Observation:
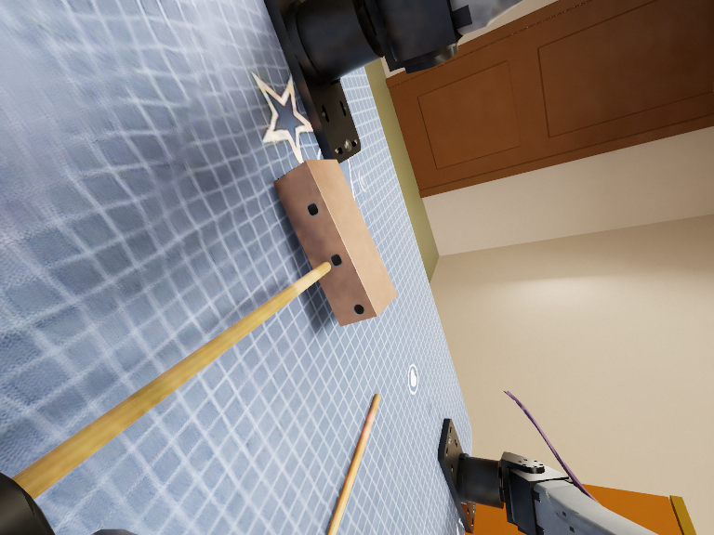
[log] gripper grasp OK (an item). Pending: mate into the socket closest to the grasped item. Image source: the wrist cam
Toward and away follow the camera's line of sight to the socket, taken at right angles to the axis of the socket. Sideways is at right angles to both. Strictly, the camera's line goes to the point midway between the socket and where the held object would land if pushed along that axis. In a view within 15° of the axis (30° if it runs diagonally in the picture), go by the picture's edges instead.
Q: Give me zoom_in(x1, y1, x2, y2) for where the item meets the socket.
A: zoom_in(280, 220, 380, 320)
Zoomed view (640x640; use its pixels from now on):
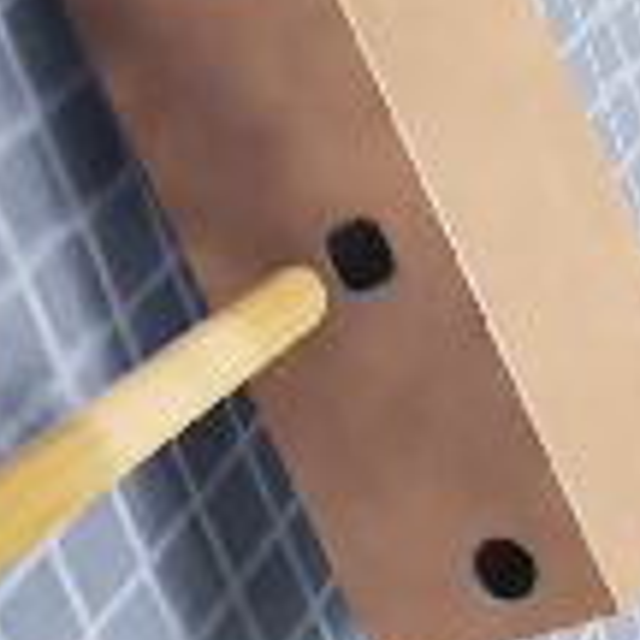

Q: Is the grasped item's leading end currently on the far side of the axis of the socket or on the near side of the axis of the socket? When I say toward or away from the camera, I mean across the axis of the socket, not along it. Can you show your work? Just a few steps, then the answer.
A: Leading end at (302, 292), socket at (360, 255)
Gap along the axis ≈ 10.6 mm
Pushed straight in, it lands at (349, 266)
Its miss has a component of 14.9 px to the far side
Scale that way ≈ 7.28 px/mm
Offset = 14.9 / 7.28 = 2.0 mm
So: far side

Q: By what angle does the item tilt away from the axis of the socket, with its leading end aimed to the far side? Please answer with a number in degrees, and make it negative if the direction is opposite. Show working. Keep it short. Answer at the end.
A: If it were straight, the item would be seen about 36° from end-on
It's seen about 26° from end-on
Its back end leans 36 - 26 = 10° to the near side, so its leading end points to the far side
So: 10
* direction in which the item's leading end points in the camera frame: [0.27, -0.26, 0.93]
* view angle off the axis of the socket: 34°
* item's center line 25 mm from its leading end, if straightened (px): (174, 363)
